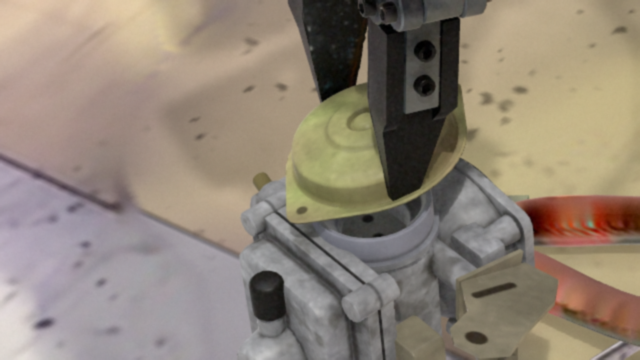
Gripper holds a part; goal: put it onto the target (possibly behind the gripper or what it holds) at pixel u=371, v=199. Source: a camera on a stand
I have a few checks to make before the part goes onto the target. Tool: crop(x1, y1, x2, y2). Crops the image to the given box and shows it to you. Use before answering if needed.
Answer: crop(210, 50, 520, 360)
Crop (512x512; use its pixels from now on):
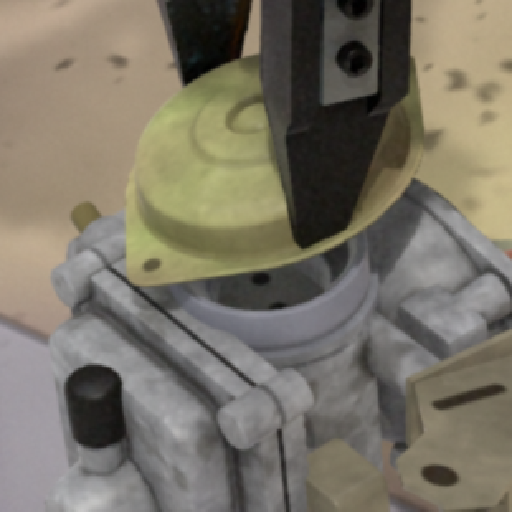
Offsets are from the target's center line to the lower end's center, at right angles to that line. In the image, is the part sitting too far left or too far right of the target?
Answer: Right
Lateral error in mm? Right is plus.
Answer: 2.7 mm
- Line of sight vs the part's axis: 53 degrees
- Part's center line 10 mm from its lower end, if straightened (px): (269, 121)
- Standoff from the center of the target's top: 9.5 mm
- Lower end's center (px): (274, 167)
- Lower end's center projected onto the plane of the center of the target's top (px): (278, 210)
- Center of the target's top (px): (266, 247)
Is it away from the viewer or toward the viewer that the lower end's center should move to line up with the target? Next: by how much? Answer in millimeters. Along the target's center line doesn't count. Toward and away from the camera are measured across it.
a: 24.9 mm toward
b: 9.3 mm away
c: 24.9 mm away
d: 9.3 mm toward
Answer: d
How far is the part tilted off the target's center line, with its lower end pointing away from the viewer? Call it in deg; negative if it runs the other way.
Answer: -1
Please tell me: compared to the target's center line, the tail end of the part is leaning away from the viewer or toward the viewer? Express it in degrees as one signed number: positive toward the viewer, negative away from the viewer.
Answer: -1
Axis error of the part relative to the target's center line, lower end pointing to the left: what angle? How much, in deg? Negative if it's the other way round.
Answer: -11
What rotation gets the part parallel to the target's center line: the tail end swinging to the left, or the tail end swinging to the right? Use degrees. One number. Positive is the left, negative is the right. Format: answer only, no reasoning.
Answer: -11
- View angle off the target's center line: 49 degrees
